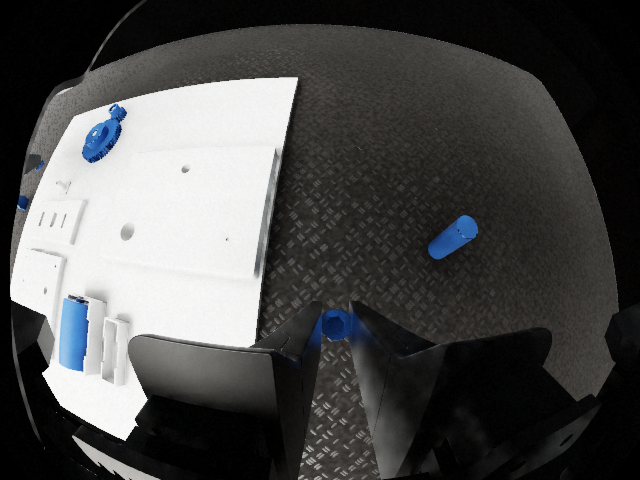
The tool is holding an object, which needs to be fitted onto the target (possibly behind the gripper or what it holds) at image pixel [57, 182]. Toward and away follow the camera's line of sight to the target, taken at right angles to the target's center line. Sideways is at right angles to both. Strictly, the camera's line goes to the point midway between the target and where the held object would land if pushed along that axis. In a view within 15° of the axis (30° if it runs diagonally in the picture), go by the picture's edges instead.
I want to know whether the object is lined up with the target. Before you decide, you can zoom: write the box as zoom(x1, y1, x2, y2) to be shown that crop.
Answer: zoom(0, 120, 100, 220)
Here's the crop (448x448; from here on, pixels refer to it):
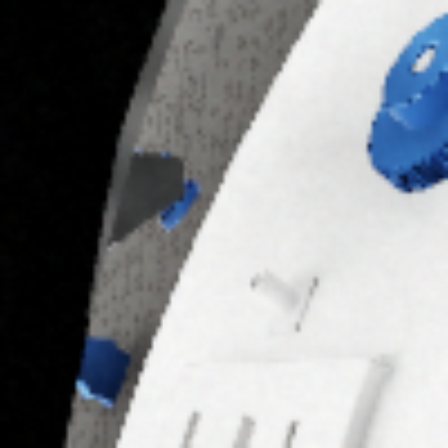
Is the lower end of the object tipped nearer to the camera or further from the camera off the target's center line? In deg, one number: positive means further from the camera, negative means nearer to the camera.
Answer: -9
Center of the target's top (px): x=256, y=279
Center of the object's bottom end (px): x=183, y=208
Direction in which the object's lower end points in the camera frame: [0.10, 0.49, 0.87]
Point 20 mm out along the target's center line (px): x=209, y=244
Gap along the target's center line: 31.4 mm
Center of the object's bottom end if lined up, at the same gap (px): x=181, y=224
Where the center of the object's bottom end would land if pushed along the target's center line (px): x=257, y=264
